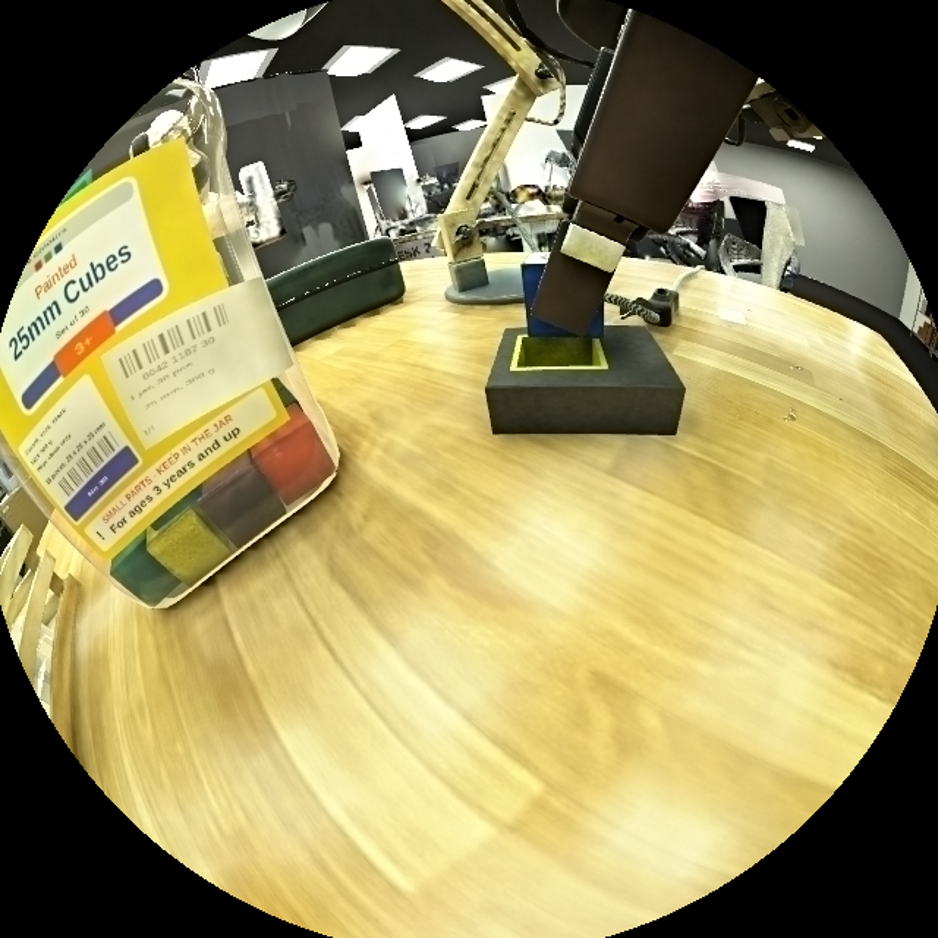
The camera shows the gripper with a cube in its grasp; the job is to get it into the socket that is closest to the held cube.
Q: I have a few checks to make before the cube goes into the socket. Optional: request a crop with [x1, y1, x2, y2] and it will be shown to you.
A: [480, 260, 650, 430]
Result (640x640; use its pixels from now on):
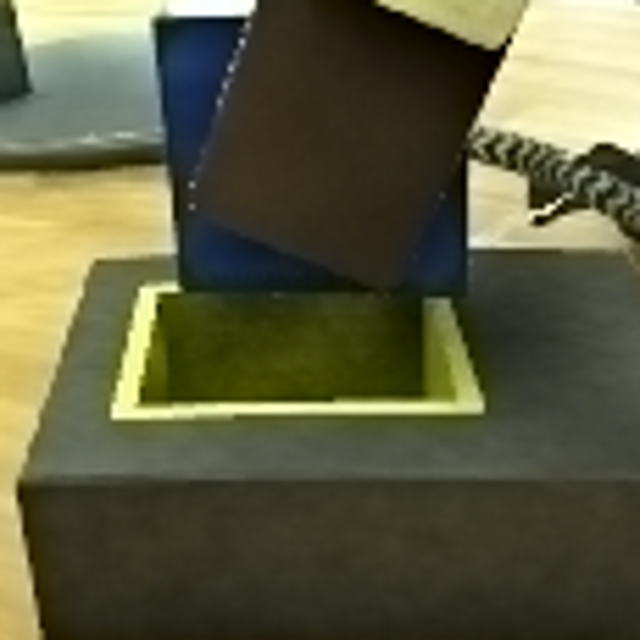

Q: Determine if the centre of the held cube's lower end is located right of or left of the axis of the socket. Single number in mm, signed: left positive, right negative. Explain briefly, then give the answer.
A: Lower end at (326, 245), socket at (294, 338)
Gap along the axis ≈ 8.0 mm
Pushed straight in, it lands at (329, 311)
Its miss has a component of 36.7 px right
Scale that way ≈ 9.0 px/mm
Offset = 36.7 / 9.0 = 4.1 mm
Answer: -4.1

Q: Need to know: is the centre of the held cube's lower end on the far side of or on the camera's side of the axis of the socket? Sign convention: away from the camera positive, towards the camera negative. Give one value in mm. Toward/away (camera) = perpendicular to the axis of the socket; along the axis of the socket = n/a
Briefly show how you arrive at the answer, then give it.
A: Lower end at (326, 245), socket at (294, 338)
Gap along the axis ≈ 8.0 mm
Pushed straight in, it lands at (329, 311)
Its miss has a component of 26.4 px away from the camera
Scale that way ≈ 3.44 px/mm
Offset = 26.4 / 3.44 = 7.7 mm
Answer: 7.7

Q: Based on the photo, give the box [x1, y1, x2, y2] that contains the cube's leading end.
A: [179, 204, 467, 300]

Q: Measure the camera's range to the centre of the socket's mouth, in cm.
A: 14.2 cm

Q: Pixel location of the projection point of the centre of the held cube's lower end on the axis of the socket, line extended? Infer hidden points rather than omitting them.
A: (290, 270)
